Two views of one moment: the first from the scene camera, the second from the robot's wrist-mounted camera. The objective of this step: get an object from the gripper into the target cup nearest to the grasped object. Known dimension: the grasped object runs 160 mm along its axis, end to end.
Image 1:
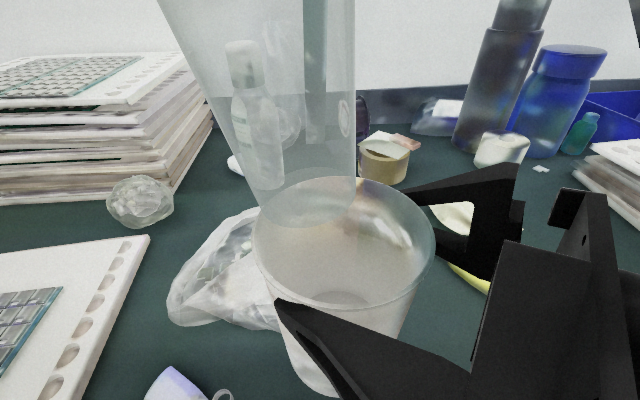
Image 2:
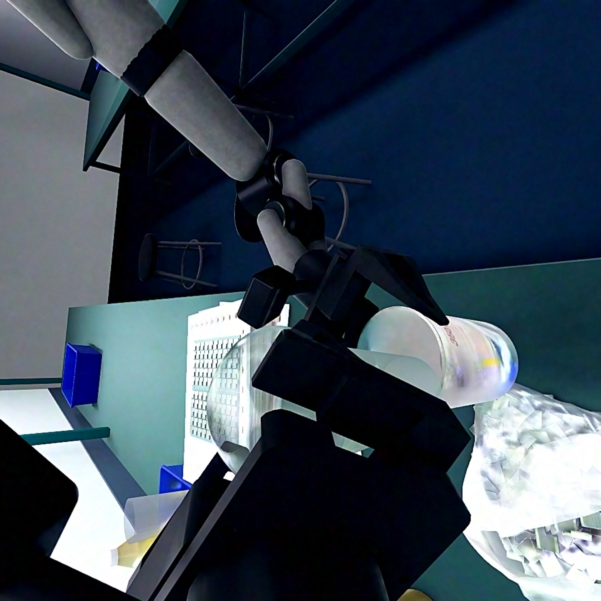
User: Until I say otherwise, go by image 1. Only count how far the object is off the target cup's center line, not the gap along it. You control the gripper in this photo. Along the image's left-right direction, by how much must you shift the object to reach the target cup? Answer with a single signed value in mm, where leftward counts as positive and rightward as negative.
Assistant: -17 mm
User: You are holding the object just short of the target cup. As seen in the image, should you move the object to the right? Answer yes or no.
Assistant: Yes
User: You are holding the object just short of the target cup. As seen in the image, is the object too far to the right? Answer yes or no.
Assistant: No
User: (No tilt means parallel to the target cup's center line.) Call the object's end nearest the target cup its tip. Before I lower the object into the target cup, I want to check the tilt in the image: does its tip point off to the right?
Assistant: Yes
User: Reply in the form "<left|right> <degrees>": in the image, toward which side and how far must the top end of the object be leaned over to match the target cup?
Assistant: right 7
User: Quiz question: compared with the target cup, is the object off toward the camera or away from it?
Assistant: Away from it
